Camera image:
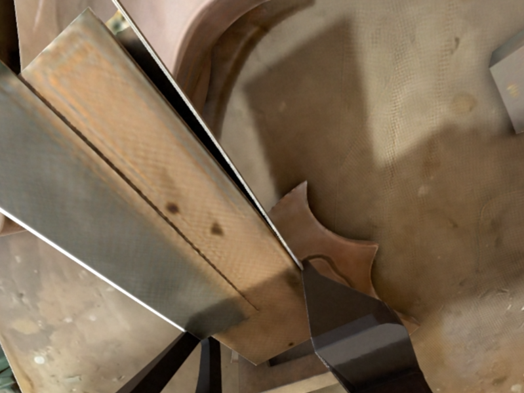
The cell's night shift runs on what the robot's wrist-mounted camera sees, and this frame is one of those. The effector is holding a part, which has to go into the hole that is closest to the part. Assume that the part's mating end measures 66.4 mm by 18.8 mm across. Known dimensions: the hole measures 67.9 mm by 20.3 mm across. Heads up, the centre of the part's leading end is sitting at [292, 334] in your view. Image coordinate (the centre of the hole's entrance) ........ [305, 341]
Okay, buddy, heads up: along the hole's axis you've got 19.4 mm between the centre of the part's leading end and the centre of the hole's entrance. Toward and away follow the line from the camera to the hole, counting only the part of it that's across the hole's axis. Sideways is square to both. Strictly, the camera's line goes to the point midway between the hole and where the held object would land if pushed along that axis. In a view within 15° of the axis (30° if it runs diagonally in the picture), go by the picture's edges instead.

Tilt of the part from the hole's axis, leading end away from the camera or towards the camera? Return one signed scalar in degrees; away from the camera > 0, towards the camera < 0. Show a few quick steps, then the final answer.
Leading end at [292, 334]
50 mm back along its center line: [248, 292]
If it were straight, that would be at [269, 291]
The difference has a component of 11.1 px away from the camera
At about 1.39 px/mm, that's 11.1 / 1.39 = 8.0 mm
Its tail end leans asin(8.0 / 50) = 9° that way, so its leading end points towards the camera
=> -9

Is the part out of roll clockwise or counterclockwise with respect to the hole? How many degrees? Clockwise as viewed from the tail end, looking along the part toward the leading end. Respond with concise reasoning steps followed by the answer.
Across its leading end, its midline runs from [252, 354] to [335, 312]
Matched to the hole, that would run from [252, 354] to [335, 313]
So it's rolled about 1° counterclockwise
=> Counterclockwise, 1°

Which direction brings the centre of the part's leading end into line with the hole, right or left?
Right

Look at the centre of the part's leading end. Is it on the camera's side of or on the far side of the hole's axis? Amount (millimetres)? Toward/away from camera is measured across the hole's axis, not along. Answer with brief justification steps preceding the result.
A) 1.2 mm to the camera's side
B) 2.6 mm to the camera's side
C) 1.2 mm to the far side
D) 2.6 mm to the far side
Leading end at [292, 334], hole at [305, 341]
Gap along the axis ≈ 19.4 mm
Pushed straight in, it lands at [299, 346]
Its miss has a component of 1.6 px towards the camera
Scale that way ≈ 1.31 px/mm
Offset = 1.6 / 1.31 = 1.2 mm
=> A

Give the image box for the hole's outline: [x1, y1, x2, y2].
[260, 317, 354, 366]

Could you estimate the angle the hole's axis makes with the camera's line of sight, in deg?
27°

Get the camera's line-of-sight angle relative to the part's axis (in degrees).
41°

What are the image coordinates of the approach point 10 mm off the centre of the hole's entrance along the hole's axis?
[302, 335]

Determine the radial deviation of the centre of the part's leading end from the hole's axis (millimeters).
6.1 mm
